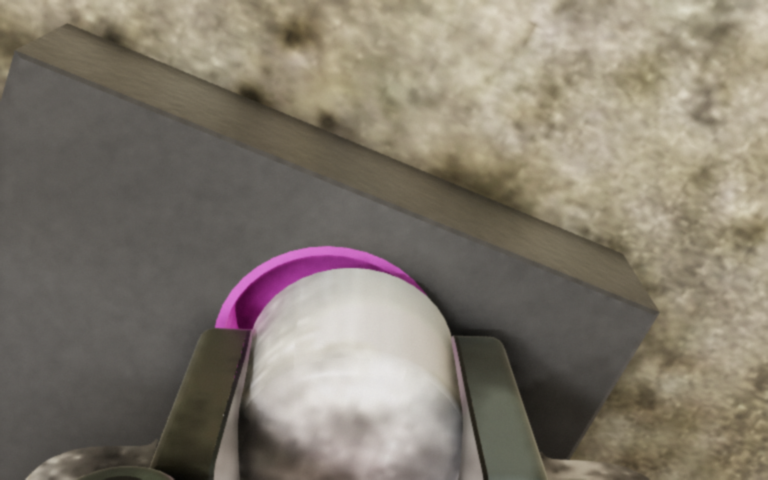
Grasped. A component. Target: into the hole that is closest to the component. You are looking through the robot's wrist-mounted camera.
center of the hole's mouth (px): (329, 353)
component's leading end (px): (351, 359)
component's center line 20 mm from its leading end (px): (350, 452)
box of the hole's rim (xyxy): [222, 255, 435, 442]
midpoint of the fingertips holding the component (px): (349, 400)
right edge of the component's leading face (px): (453, 364)
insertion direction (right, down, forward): [-0.01, -0.38, 0.92]
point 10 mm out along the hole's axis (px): (325, 390)
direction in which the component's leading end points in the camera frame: [-0.03, -0.44, 0.90]
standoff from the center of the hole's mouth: 5 mm
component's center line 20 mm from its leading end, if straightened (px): (346, 444)
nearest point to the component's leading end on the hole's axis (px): (327, 369)
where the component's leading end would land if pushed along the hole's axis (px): (351, 342)

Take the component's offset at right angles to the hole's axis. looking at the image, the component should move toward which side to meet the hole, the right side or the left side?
the left side

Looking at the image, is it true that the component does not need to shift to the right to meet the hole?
Yes

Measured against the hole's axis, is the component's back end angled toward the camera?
no

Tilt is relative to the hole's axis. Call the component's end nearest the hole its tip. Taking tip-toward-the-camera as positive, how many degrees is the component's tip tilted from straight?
3 degrees

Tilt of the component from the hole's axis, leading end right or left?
left

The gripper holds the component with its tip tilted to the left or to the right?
The tip is tilted to the left.

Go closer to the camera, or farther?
Farther.
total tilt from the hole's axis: 4°
